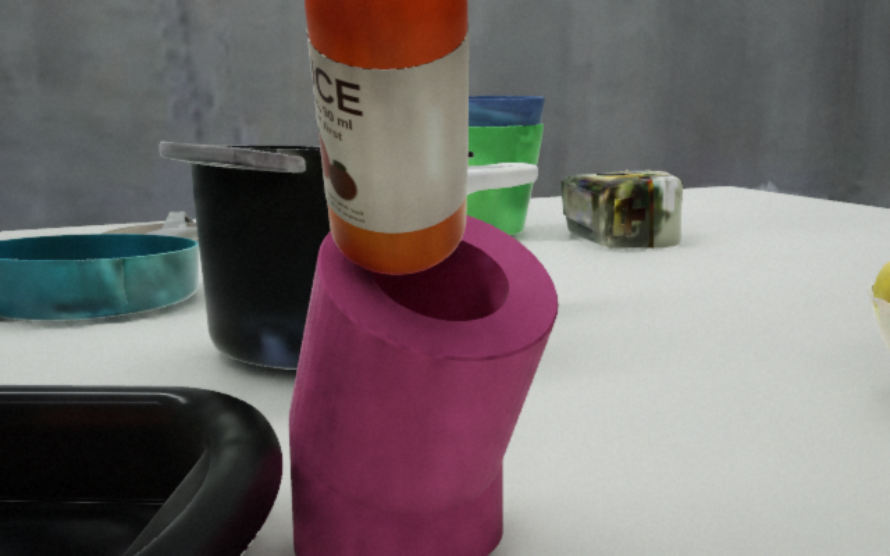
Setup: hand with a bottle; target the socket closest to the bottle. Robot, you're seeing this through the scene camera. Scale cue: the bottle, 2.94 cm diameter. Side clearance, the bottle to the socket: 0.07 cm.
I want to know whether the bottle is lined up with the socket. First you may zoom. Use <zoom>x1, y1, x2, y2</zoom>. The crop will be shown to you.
<zoom>170, 0, 660, 490</zoom>
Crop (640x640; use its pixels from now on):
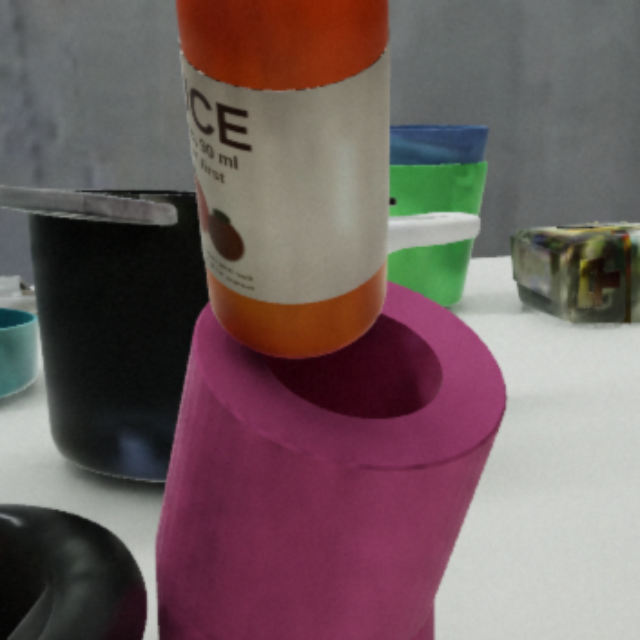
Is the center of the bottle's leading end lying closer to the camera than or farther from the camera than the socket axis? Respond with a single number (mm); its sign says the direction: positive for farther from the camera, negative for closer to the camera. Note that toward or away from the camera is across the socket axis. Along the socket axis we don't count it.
3.0
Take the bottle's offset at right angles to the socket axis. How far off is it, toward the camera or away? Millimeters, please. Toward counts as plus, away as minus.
-3.0 mm
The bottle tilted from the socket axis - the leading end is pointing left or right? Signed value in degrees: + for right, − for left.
12
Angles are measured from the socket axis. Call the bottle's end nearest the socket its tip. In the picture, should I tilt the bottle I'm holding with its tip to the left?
Yes
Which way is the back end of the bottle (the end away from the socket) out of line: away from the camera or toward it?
Toward it
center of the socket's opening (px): (353,358)
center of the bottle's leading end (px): (299,313)
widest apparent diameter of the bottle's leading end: 149 px
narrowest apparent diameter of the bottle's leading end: 98 px
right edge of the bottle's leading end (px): (373,320)
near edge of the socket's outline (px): (340,414)
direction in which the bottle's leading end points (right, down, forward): [0.01, 0.73, 0.69]
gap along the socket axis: 3.8 mm
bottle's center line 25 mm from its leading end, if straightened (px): (330,184)
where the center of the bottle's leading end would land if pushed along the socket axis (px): (295,331)
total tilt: 15°
